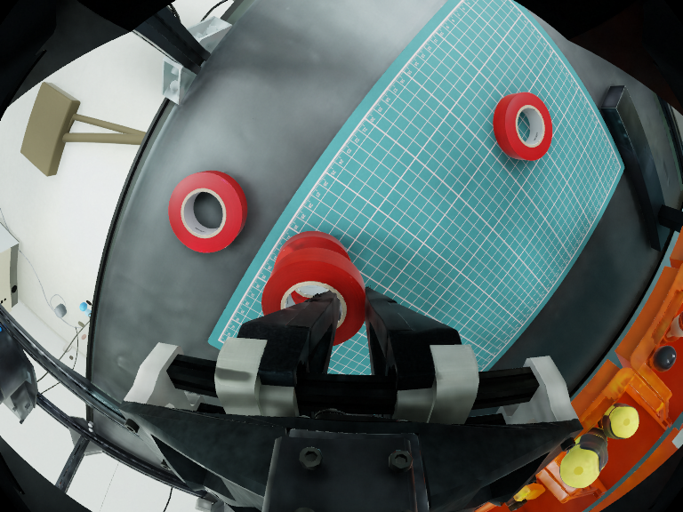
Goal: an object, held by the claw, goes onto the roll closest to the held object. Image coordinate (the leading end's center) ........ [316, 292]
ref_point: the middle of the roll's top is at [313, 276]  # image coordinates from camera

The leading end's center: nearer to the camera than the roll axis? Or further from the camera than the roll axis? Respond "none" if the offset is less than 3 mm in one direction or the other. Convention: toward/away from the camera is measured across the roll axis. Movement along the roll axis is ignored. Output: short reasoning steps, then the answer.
Leading end at [316, 292], roll at [313, 276]
Gap along the axis ≈ 37.7 mm
Pushed straight on, it lands at [315, 268]
Its miss has a component of 8.1 px nearer to the camera
Scale that way ≈ 1.24 px/mm
Offset = 8.1 / 1.24 = 6.5 mm
=> Nearer

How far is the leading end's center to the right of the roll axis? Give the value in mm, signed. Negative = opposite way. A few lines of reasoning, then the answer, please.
Leading end at [316, 292], roll at [313, 276]
Gap along the axis ≈ 37.7 mm
Pushed straight on, it lands at [315, 268]
Its miss has a component of 2.3 px to the right
Scale that way ≈ 1.36 px/mm
Offset = 2.3 / 1.36 = 1.7 mm
=> 1.7

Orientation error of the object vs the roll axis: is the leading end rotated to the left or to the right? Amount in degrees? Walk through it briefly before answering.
Leading end at [316, 292]
10 mm back along its center line: [315, 301]
If it were straight, that would be at [316, 300]
The difference has a component of 1.9 px to the left
At about 1.72 px/mm, that's 1.9 / 1.72 = 1.1 mm
Its tail end leans asin(1.1 / 10) = 6° that way, so its leading end points to the right
=> Right, 6°
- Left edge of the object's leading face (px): [268, 291]
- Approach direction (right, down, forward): [-0.11, -0.35, 0.93]
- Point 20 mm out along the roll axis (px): [313, 288]
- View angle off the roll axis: 25°
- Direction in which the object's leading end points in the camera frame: [0.00, -0.42, 0.91]
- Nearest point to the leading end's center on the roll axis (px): [314, 301]
